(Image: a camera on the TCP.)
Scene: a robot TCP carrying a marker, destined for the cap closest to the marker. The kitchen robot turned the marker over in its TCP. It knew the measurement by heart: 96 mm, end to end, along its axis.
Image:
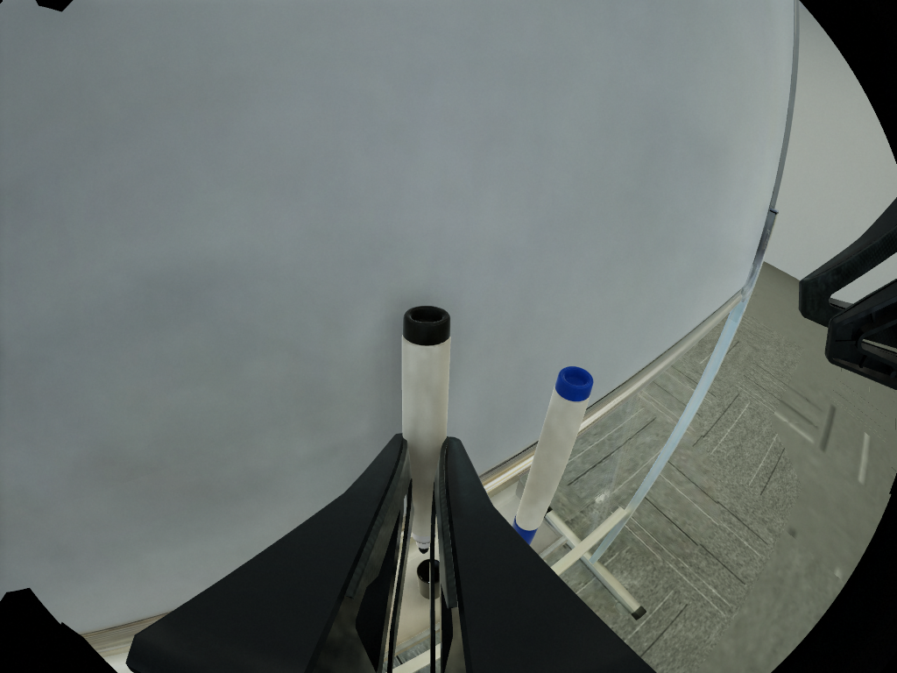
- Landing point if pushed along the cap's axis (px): (423, 554)
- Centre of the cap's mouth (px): (431, 570)
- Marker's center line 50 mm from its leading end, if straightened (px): (422, 479)
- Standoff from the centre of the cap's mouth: 2.6 mm

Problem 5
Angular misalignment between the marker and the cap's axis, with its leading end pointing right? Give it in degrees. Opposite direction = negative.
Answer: -1

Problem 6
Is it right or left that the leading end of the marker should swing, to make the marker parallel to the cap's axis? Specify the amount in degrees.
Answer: Right, 1 deg

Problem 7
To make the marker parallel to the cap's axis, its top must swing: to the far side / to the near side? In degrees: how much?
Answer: Near side, 6 deg

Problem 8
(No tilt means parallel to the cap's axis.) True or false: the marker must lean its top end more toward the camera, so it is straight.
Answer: True
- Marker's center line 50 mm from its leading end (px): (424, 465)

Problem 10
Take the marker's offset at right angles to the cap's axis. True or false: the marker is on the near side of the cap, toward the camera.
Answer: False

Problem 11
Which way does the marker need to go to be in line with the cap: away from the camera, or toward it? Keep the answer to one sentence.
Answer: It needs to go toward the camera.
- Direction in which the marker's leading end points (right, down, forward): [-0.05, 0.88, 0.48]
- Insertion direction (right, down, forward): [-0.04, 0.82, 0.57]
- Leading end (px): (423, 552)
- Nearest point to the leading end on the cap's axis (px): (431, 568)
